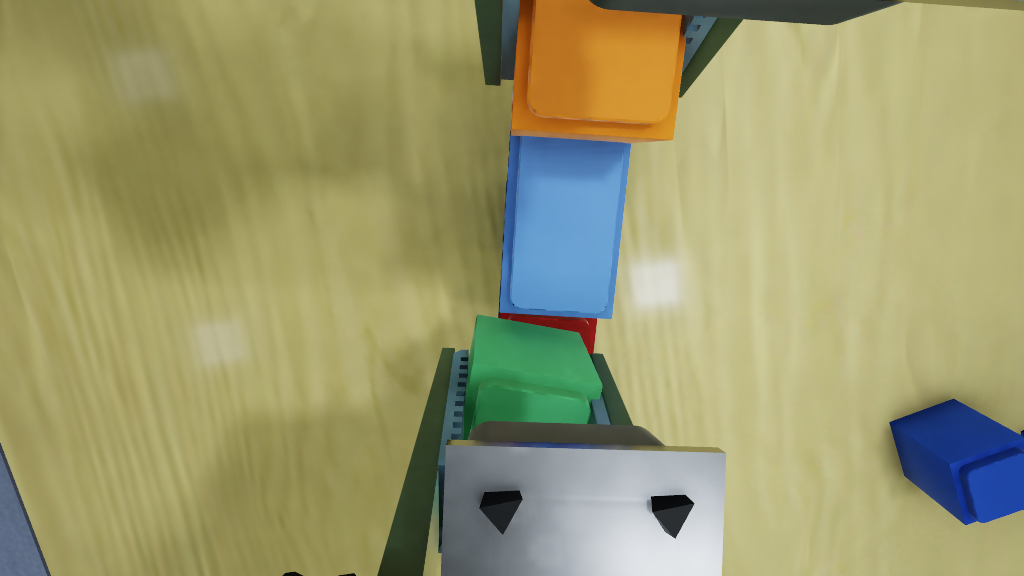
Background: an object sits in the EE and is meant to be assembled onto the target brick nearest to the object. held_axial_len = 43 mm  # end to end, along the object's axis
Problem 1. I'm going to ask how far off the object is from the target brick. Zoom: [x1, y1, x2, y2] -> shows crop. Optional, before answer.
[400, 260, 650, 510]
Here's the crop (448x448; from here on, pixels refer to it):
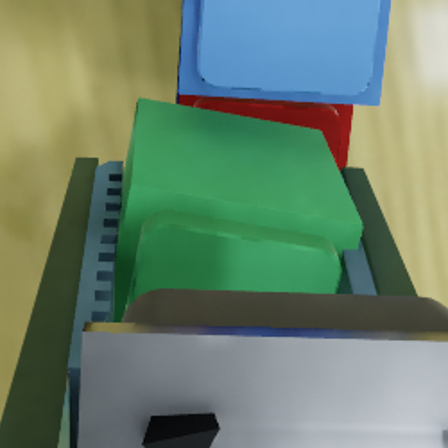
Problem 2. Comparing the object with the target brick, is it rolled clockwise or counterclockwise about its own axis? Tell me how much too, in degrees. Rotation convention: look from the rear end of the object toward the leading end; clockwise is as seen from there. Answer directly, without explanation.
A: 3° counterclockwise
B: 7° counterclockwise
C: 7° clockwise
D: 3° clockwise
C
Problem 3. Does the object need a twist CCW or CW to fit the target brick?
It needs a 7° twist CCW.
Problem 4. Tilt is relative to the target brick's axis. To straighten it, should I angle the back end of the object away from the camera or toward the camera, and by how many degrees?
Toward the camera, 2 degrees
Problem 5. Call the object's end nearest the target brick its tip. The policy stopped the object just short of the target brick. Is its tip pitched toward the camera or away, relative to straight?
Its tip is pitched toward the camera.
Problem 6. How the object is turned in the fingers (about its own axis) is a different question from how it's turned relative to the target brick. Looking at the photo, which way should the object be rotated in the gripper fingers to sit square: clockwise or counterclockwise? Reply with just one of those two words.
counterclockwise
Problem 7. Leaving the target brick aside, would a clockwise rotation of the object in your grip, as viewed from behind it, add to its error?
Yes
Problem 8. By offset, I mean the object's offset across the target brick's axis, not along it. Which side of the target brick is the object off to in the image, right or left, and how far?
Left, 9.4 mm
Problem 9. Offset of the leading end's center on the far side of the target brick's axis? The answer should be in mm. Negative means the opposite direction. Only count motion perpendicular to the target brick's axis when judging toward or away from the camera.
+0.2
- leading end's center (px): (212, 199)
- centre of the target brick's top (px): (262, 176)
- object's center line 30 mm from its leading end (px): (221, 281)
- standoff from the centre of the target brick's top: 7.4 mm
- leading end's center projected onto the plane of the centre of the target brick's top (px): (211, 184)
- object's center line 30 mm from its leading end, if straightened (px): (216, 276)
